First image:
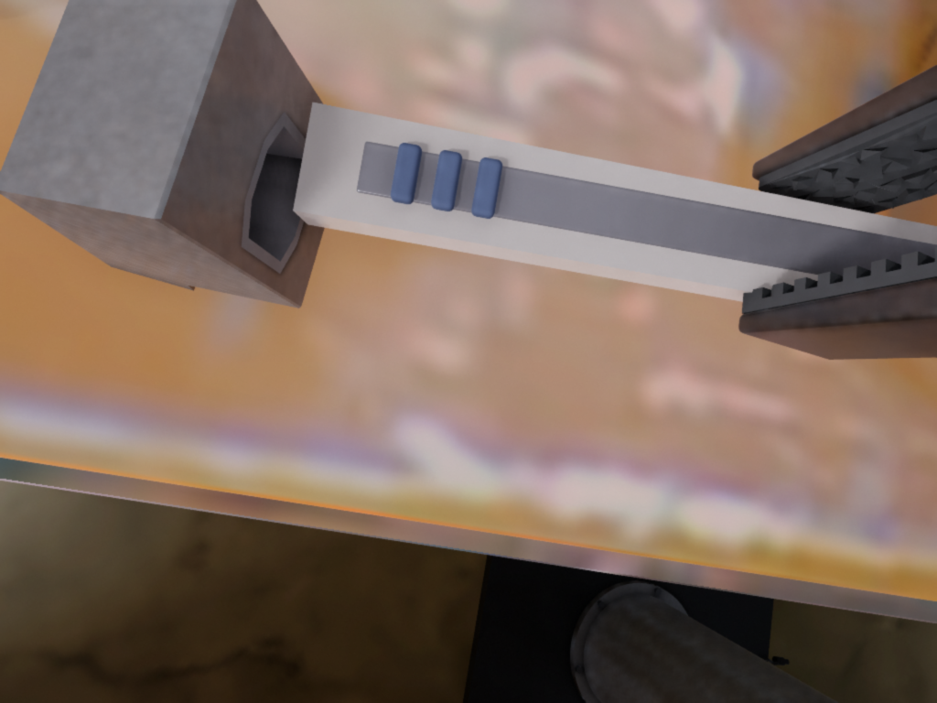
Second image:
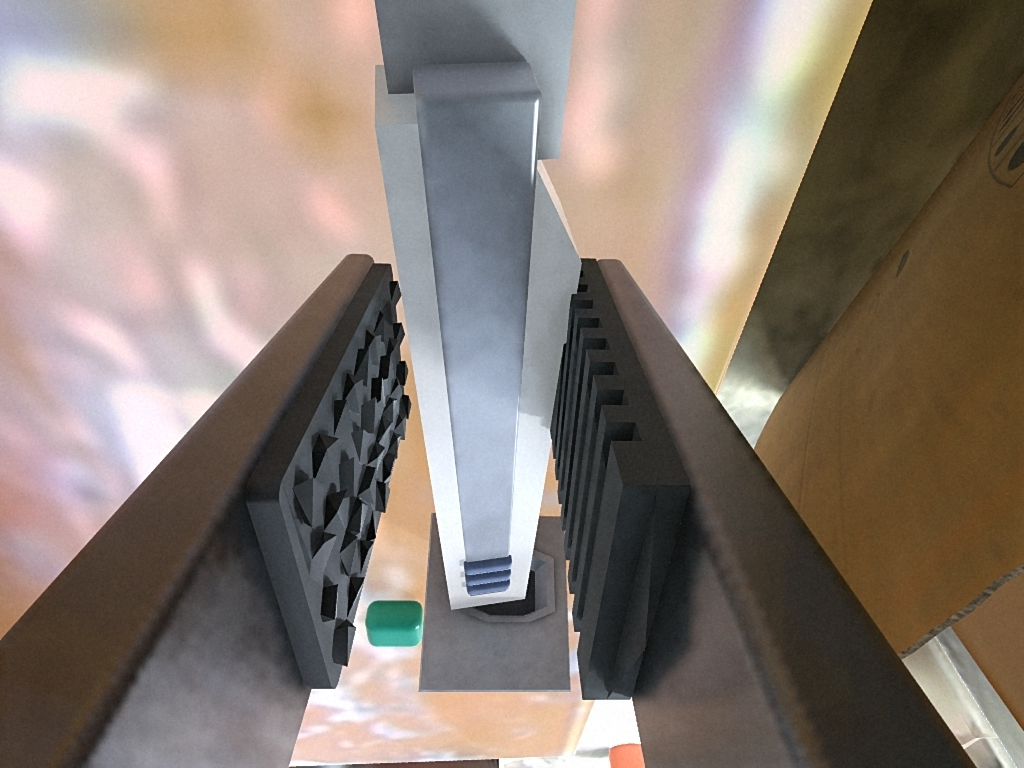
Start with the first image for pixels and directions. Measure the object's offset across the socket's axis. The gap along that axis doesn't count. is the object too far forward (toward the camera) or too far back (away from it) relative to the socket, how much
too far back, 1.8 mm

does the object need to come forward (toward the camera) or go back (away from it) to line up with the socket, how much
forward, 1.8 mm

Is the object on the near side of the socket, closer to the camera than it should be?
No

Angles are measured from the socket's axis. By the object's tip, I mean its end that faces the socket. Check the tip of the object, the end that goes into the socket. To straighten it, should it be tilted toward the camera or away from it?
Away from it

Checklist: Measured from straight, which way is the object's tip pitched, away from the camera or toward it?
The tip is pitched 12° toward the camera.

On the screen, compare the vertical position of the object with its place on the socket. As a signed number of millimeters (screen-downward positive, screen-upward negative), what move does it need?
+6.0 mm

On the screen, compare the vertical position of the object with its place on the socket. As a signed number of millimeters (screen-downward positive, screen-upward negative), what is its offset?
-6.0 mm

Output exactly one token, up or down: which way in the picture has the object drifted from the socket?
up
